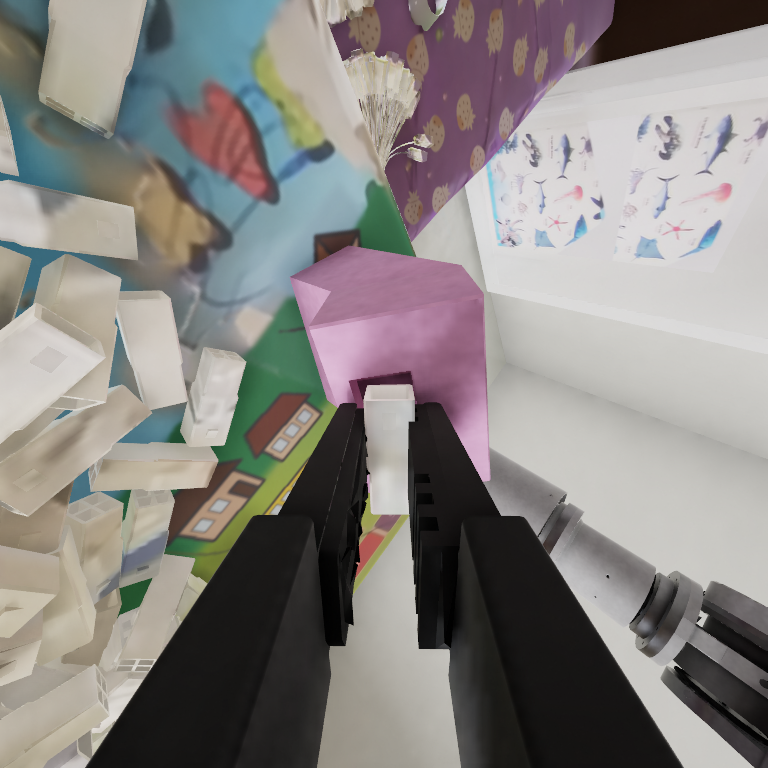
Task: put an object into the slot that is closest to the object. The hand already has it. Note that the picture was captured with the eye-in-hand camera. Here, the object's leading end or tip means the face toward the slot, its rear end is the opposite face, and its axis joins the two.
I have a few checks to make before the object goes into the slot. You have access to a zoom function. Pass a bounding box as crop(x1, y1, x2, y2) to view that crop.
crop(270, 360, 460, 550)
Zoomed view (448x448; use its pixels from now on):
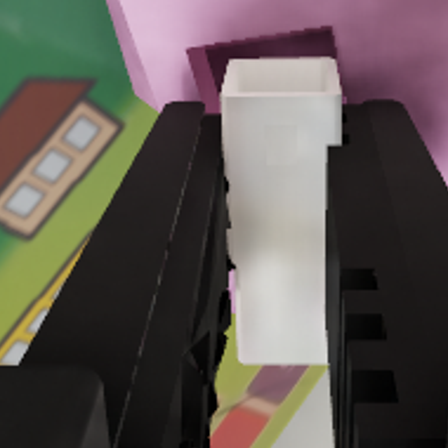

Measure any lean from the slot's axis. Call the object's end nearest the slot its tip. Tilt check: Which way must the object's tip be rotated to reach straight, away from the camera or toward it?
The tip must be rotated 15° toward the camera.

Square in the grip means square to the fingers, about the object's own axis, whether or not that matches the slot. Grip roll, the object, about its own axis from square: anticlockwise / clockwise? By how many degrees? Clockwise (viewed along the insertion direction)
1 degree anticlockwise

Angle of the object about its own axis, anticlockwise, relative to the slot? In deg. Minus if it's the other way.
-10

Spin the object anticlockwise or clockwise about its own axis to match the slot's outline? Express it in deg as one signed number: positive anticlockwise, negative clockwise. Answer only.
10

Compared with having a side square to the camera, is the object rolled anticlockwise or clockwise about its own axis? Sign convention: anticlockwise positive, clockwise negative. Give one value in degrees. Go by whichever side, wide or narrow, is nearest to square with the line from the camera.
2

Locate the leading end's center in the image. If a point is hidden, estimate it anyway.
(284, 186)

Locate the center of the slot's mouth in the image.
(288, 162)

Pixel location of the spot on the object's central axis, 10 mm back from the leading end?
(283, 243)

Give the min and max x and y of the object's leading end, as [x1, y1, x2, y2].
[229, 57, 334, 300]

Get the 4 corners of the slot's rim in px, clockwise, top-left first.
(184, 48), (331, 25), (375, 256), (255, 269)

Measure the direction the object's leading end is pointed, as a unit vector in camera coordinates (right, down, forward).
[0.03, -0.31, 0.95]

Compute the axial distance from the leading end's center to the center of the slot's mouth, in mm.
3.5

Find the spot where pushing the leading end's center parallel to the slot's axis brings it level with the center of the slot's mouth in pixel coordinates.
(285, 162)

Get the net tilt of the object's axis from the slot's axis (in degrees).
15
